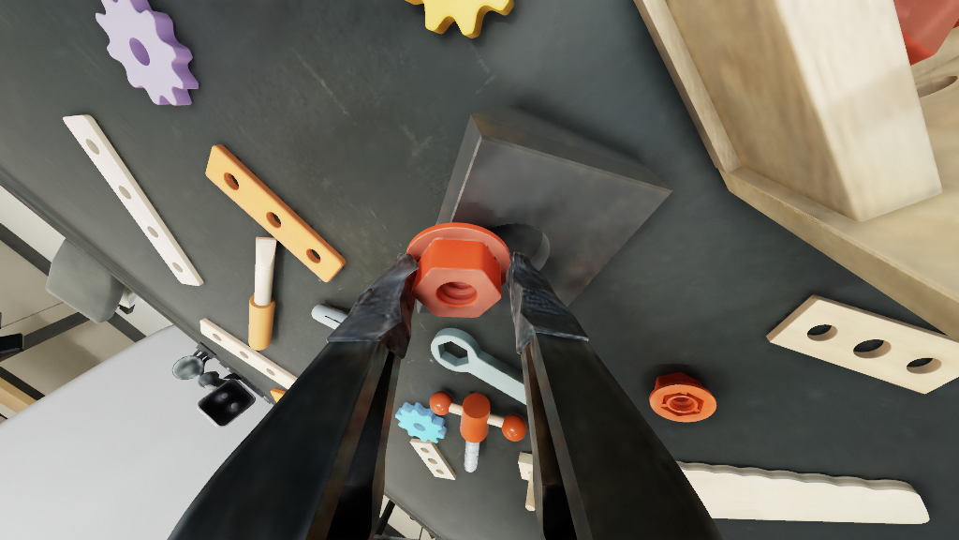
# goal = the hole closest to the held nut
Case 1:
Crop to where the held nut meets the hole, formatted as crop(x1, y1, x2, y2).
crop(250, 70, 660, 480)
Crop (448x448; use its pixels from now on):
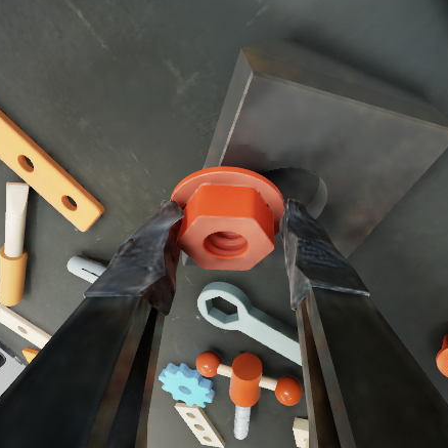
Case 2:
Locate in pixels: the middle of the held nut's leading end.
[228, 209]
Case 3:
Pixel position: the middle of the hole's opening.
[277, 208]
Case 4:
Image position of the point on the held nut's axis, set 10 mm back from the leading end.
[226, 236]
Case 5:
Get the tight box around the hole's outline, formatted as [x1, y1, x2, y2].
[226, 167, 327, 241]
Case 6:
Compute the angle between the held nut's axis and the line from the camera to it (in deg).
47.1 deg
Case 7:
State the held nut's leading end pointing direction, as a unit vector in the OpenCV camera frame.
[0.00, -0.75, 0.66]
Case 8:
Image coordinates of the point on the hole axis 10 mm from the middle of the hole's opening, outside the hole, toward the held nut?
[285, 229]
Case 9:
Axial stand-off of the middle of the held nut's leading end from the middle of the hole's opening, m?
0.0097 m
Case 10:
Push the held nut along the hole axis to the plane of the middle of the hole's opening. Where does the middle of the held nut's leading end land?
[223, 188]
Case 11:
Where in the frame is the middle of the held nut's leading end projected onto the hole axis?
[285, 229]
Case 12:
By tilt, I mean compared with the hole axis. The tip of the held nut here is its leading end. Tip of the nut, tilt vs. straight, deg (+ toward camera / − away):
-2.7°
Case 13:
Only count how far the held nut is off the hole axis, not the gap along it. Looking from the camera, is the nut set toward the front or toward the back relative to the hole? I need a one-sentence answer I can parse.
It is set toward the front.
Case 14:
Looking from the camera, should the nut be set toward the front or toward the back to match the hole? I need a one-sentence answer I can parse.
It should be set toward the back.
